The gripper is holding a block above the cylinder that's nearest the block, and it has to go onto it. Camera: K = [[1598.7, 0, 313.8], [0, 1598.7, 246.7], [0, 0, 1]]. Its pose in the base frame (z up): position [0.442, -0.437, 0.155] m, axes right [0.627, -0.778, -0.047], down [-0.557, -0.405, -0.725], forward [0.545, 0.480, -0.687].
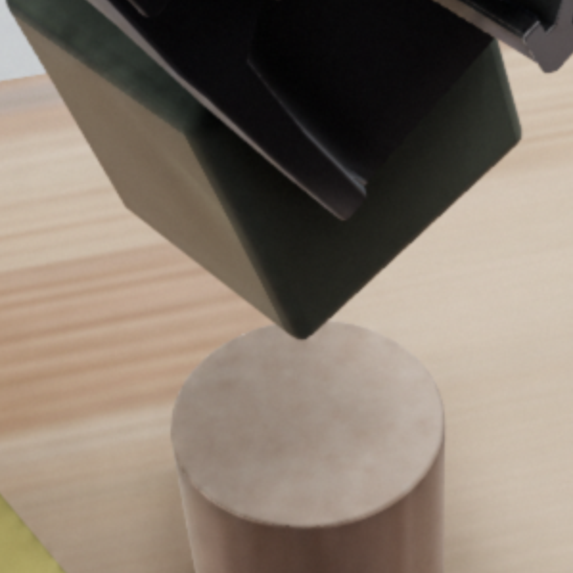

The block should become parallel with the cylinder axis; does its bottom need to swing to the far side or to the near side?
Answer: near side
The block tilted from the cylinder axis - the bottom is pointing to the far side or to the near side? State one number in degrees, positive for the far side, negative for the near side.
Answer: 8
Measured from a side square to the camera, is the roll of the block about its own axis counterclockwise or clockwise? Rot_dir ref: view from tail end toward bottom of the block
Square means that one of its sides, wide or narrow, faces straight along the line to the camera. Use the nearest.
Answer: counterclockwise
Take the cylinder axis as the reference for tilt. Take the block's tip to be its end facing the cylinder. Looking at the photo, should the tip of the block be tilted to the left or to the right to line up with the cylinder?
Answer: To the left.
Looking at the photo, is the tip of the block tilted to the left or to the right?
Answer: To the right.
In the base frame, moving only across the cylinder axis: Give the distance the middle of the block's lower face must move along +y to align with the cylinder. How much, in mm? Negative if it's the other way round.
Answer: 0.9
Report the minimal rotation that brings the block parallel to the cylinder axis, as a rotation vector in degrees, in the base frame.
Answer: [5, 15, 0]
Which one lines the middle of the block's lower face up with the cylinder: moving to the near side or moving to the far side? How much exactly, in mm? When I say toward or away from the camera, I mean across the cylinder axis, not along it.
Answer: 1.7 mm to the near side
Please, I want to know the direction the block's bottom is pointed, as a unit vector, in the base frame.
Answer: [0.26, -0.09, -0.96]
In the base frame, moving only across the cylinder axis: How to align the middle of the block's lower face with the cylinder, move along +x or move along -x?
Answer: -x
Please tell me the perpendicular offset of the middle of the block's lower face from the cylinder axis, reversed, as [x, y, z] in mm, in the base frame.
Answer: [-3.1, 0.9, 0.0]
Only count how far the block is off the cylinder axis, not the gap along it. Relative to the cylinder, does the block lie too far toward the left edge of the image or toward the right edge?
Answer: It lies too far toward the right edge.
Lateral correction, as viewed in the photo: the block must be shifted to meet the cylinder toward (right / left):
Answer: Left
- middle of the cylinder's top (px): (307, 415)
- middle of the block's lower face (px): (318, 171)
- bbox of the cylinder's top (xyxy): [169, 317, 444, 525]
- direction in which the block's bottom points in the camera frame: [0.28, 0.59, 0.76]
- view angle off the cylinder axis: 41 deg
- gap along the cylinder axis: 31.7 mm
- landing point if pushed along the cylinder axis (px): (332, 401)
